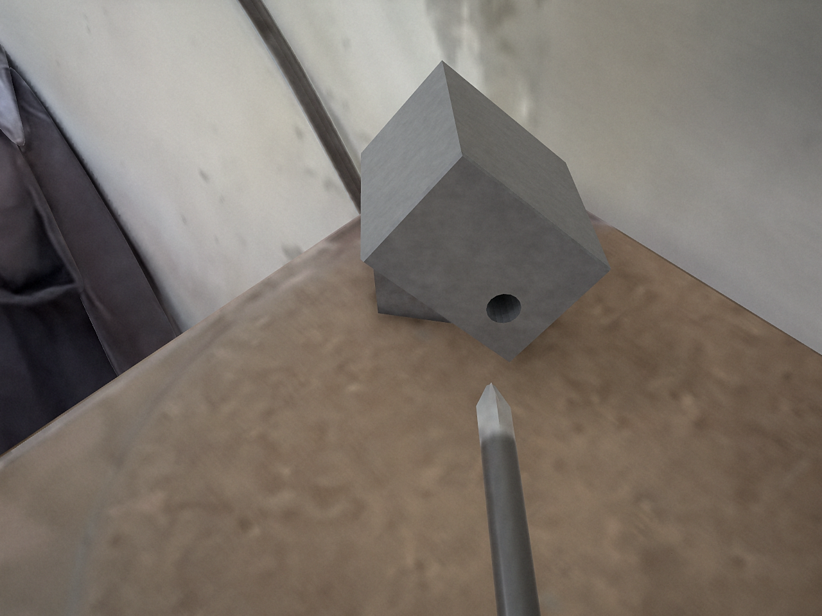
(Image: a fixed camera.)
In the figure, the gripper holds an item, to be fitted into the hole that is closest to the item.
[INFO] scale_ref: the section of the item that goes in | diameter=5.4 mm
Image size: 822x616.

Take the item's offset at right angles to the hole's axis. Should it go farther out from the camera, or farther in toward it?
Farther out from the camera, 4 mm.

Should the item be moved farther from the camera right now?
Yes

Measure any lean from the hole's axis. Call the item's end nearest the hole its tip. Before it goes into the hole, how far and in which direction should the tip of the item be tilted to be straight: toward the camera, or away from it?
2° away from the camera

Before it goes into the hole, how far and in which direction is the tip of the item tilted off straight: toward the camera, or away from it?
2° toward the camera

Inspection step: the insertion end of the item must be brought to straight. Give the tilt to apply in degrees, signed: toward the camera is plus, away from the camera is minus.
-2°

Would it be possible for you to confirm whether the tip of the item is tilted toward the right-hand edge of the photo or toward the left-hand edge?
It is tilted toward the right-hand edge.

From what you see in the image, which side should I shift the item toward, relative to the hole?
The right
